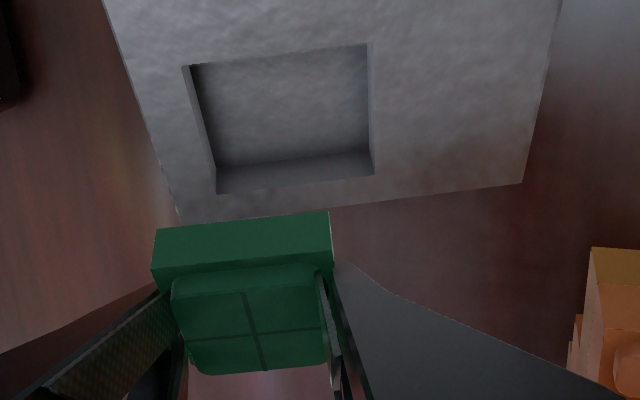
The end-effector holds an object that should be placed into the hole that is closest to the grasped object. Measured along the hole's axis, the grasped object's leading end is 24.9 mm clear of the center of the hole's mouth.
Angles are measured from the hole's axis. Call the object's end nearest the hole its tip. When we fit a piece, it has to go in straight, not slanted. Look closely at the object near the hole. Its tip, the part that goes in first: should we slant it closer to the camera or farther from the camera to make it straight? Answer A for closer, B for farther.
A
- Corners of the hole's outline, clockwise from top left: (180, 65), (373, 42), (375, 174), (216, 195)
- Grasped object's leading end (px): (255, 273)

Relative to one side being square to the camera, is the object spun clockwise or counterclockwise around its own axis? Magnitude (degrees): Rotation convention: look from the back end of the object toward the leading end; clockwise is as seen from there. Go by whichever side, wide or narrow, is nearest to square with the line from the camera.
9.7° counterclockwise
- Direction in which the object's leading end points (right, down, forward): [-0.06, -0.71, 0.71]
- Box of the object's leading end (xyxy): [155, 210, 341, 327]

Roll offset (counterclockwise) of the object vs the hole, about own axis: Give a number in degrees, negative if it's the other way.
1.1
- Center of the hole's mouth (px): (287, 125)

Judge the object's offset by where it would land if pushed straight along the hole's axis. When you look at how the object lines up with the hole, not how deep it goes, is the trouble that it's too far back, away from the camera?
Yes

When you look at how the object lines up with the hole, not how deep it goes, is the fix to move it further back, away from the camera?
No
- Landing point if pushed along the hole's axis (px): (250, 181)
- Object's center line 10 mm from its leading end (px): (255, 315)
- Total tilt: 4.4°
